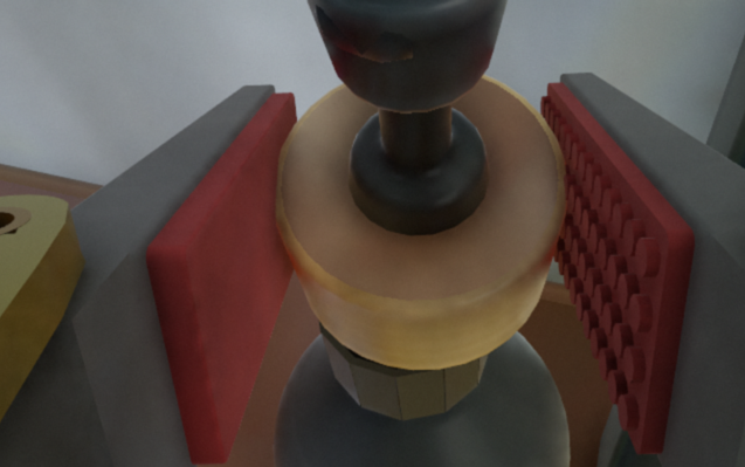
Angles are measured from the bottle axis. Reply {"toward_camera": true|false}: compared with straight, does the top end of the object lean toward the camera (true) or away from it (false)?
{"toward_camera": true}
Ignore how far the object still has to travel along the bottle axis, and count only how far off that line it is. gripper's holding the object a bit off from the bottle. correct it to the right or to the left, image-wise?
to the left
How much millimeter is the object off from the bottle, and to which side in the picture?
3.9 mm to the right
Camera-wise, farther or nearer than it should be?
Nearer
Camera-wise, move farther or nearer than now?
Farther
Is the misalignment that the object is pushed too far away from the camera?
No
